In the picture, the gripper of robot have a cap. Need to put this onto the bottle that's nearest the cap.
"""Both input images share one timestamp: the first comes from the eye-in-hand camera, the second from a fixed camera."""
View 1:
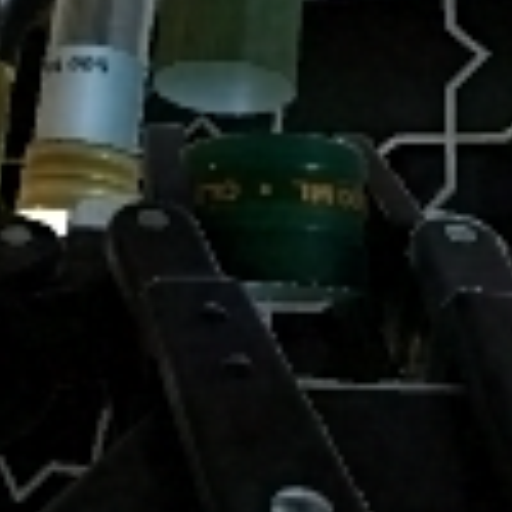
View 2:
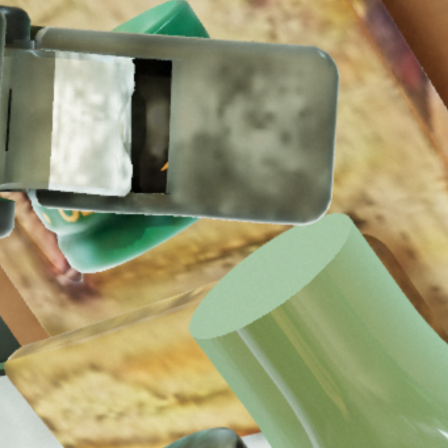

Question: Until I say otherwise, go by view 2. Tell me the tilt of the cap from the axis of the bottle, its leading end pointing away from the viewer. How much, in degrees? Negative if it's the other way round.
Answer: -5

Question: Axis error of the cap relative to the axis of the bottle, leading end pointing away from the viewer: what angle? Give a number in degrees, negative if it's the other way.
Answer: -5

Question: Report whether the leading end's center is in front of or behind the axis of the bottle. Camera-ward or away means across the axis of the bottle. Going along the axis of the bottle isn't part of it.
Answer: Behind

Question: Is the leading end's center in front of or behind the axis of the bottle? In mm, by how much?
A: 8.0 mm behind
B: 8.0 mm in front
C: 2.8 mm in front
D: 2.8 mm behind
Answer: A

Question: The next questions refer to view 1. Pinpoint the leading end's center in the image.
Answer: (270, 153)

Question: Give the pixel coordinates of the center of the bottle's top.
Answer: (223, 89)

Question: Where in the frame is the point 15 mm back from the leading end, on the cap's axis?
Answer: (270, 242)

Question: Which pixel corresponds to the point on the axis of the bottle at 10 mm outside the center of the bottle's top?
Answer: (218, 142)

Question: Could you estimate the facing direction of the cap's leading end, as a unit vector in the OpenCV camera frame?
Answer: [0.04, -0.96, 0.26]

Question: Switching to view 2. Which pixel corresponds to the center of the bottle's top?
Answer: (269, 274)

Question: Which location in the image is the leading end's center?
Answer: (178, 209)

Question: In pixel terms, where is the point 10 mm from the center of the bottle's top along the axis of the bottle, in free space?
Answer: (225, 214)

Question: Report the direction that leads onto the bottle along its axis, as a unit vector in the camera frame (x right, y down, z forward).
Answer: [0.57, 0.79, 0.23]

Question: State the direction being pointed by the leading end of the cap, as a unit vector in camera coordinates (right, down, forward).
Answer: [0.53, 0.84, 0.14]

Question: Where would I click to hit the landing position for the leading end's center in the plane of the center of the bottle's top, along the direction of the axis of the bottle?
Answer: (230, 281)

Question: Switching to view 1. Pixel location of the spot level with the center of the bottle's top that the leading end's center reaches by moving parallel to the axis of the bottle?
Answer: (274, 87)

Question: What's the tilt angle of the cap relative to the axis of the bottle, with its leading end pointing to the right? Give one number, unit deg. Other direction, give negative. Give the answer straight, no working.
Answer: -4

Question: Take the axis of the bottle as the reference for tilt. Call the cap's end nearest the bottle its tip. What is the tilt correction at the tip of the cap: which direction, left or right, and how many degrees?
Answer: Right, 4°
